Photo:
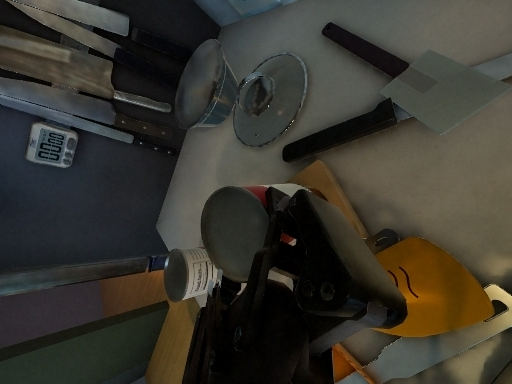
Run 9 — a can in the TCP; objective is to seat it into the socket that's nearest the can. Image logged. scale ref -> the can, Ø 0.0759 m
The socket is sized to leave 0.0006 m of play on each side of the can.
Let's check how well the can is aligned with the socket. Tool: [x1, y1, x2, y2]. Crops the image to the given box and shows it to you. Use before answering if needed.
[150, 90, 360, 300]
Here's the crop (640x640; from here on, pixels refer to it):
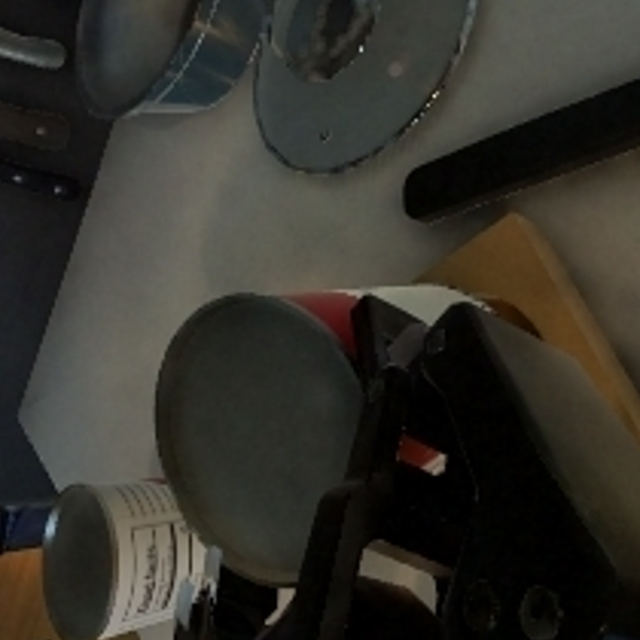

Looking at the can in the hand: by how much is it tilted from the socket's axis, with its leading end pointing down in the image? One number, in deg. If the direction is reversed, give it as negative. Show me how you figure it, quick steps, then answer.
Leading end at (430, 373)
50 mm back along its center line: (369, 395)
If it were straight, that would be at (355, 366)
The difference has a component of 27.6 px down in the image
At about 2.88 px/mm, that's 27.6 / 2.88 = 9.6 mm
Its back end leans asin(9.6 / 50) = 11° that way, so its leading end points up in the image
Final answer: -11

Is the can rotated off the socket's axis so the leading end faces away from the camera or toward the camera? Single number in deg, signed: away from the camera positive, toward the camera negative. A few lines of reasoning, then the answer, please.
Leading end at (430, 373)
50 mm back along its center line: (369, 395)
If it were straight, that would be at (355, 366)
The difference has a component of 14.2 px toward the camera
At about 2.26 px/mm, that's 14.2 / 2.26 = 6.3 mm
Its back end leans asin(6.3 / 50) = 7° that way, so its leading end points away from the camera
Final answer: 7

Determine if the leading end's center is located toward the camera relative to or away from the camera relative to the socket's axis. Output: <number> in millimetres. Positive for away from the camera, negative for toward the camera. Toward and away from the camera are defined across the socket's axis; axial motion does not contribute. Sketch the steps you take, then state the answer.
Leading end at (430, 373), socket at (462, 381)
Gap along the axis ≈ 14.0 mm
Pushed straight in, it lands at (447, 374)
Its miss has a component of 16.0 px away from the camera
Scale that way ≈ 2.08 px/mm
Offset = 16.0 / 2.08 = 7.7 mm
Final answer: 7.7
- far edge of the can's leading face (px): (352, 369)
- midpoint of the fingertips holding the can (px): (311, 396)
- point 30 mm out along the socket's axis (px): (425, 378)
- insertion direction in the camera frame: [0.67, 0.13, 0.73]
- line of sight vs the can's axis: 26 degrees
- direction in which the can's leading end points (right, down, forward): [0.57, -0.07, 0.82]
